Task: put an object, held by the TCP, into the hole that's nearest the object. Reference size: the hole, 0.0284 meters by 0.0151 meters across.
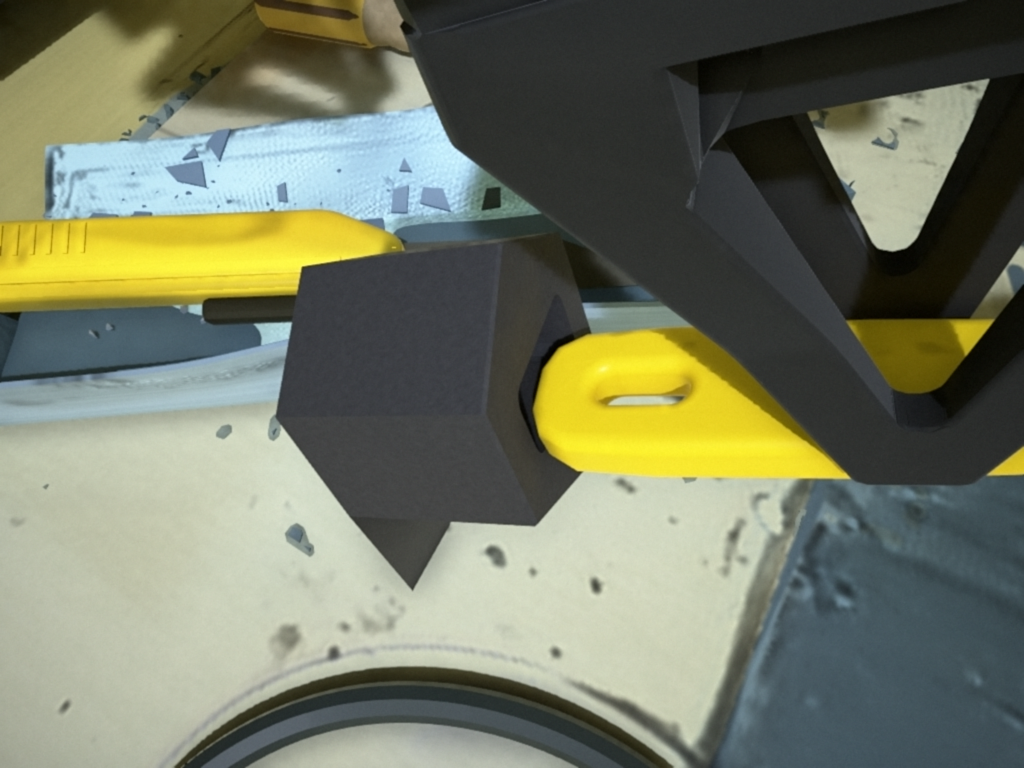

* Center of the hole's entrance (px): (550, 370)
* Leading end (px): (543, 401)
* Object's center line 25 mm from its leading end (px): (693, 399)
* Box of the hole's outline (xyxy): [514, 287, 578, 461]
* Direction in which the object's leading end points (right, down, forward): [-0.91, 0.02, 0.41]
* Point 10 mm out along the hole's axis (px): (605, 368)
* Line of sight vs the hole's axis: 69°
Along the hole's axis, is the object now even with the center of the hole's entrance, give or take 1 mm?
Yes
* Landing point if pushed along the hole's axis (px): (541, 401)
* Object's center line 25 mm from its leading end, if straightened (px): (693, 398)
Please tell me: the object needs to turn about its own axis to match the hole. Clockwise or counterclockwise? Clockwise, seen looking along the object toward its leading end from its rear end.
Clockwise
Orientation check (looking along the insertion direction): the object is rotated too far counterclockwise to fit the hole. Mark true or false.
True
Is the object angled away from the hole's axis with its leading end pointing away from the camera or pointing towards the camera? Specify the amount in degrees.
0°
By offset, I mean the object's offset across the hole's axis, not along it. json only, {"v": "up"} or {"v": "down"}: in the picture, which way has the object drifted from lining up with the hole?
{"v": "down"}
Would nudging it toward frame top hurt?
No
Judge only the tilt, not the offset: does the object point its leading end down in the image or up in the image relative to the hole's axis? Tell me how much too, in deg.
0°
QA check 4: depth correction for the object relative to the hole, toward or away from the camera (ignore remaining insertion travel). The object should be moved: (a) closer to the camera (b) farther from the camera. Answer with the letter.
b
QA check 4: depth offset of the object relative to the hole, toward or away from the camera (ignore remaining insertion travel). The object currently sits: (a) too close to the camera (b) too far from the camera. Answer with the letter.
a
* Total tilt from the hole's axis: 0°
